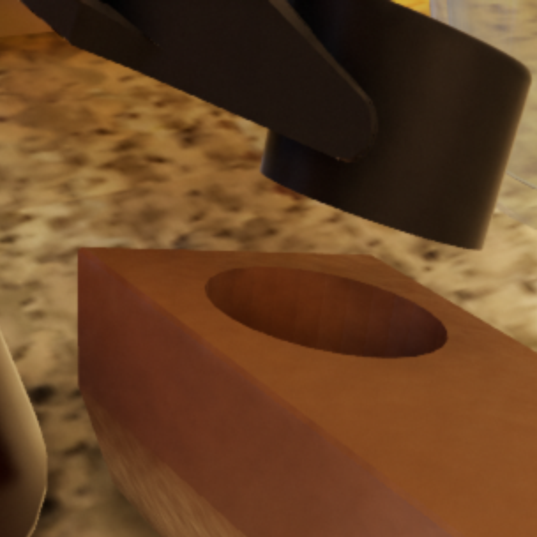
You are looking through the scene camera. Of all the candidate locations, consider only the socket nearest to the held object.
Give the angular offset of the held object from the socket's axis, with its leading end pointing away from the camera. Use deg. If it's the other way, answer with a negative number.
-7

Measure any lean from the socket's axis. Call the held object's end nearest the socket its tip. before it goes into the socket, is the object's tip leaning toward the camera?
yes

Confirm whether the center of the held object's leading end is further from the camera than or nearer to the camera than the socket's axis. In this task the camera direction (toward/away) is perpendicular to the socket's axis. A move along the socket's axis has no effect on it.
Further

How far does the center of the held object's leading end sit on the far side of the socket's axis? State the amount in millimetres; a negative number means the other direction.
3.5

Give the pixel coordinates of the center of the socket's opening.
[331, 309]

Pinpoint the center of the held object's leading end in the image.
[376, 210]

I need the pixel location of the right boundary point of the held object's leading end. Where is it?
[483, 247]

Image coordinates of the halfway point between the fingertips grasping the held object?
[446, 154]

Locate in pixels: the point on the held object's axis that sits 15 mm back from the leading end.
[404, 97]

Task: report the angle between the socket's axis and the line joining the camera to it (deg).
72

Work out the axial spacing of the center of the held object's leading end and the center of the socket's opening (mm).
14.1
